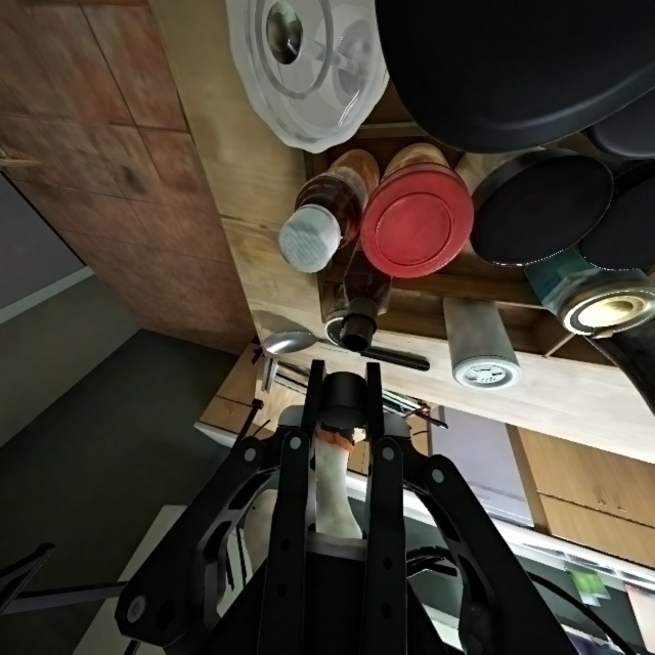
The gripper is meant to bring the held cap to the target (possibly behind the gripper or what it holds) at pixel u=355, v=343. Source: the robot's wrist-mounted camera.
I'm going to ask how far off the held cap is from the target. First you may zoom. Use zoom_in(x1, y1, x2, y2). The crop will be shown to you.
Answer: zoom_in(260, 280, 420, 440)
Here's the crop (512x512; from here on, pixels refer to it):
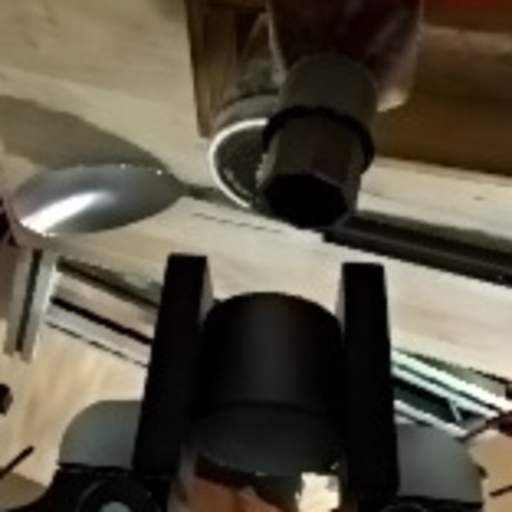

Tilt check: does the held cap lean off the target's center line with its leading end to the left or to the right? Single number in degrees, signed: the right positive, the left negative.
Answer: -9

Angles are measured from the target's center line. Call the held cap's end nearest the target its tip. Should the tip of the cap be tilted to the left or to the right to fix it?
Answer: The tip should be tilted to the right.

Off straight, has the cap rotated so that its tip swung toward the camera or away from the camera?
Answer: Away from the camera
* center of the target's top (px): (305, 200)
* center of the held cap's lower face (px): (272, 333)
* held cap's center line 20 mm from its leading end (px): (266, 442)
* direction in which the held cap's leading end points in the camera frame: [0.11, -0.68, 0.72]
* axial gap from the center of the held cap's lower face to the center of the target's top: 32 mm
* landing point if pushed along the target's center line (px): (304, 199)
